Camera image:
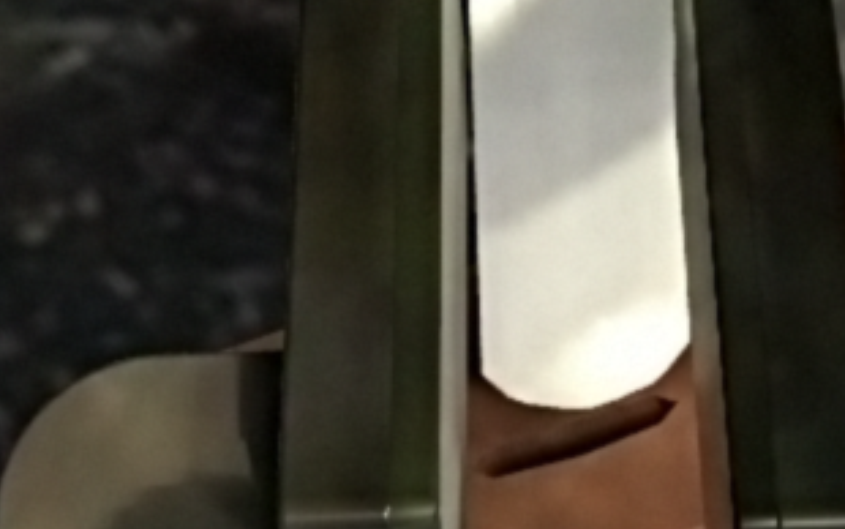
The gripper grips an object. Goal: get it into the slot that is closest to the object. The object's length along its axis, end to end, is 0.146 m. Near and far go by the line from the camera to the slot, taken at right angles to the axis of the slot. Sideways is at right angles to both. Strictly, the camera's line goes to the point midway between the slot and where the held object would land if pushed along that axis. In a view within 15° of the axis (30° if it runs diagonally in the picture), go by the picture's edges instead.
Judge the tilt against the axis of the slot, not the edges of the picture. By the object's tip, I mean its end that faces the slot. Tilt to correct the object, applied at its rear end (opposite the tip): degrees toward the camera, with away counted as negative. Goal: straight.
-12°

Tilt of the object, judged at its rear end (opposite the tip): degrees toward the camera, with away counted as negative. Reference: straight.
12°

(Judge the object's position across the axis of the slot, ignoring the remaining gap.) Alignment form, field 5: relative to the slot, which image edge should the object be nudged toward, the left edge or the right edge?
Left edge

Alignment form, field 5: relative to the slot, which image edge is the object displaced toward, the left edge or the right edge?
Right edge

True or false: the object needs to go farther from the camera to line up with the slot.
False

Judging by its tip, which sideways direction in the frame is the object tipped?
Left

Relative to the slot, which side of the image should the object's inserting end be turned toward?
Right
